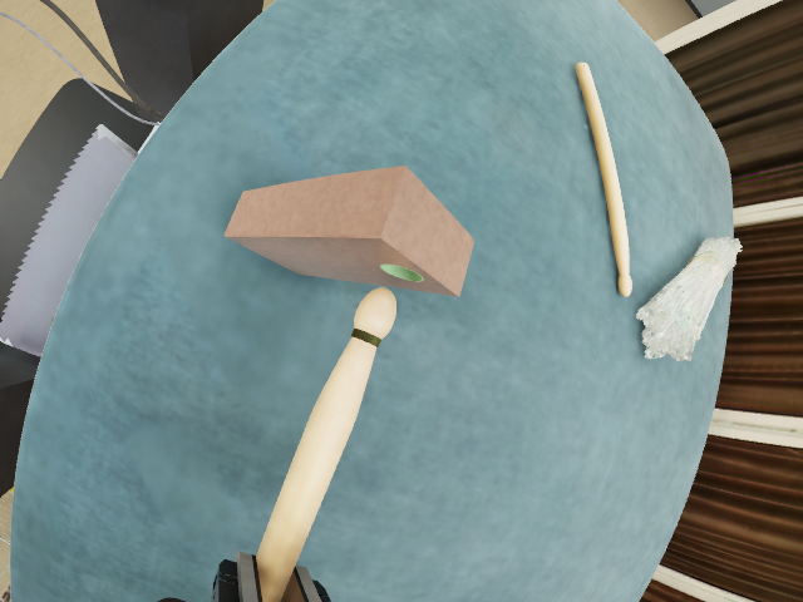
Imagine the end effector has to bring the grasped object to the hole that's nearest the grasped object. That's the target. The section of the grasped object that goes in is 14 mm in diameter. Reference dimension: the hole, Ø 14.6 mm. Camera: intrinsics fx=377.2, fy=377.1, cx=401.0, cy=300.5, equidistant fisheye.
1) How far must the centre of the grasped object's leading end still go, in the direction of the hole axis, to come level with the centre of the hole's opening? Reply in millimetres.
5.3 mm

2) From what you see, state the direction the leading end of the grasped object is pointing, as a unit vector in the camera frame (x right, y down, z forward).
[0.37, -0.90, 0.21]

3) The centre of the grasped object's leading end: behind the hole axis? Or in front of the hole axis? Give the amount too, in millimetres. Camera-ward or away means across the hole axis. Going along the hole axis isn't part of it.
8.4 mm behind

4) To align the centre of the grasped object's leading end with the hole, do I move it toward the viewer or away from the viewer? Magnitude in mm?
8.4 mm toward

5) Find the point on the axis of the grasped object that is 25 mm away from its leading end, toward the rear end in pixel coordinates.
[359, 352]

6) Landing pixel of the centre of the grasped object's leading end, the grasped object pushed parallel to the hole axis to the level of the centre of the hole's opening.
[391, 275]

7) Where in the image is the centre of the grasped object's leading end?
[386, 289]

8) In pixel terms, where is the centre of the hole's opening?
[401, 273]

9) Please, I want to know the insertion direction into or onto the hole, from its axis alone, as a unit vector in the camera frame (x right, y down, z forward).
[0.29, -0.94, 0.17]

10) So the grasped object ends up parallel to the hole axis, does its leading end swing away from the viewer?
no

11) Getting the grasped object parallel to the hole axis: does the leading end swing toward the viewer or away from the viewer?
toward

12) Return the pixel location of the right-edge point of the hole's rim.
[421, 279]
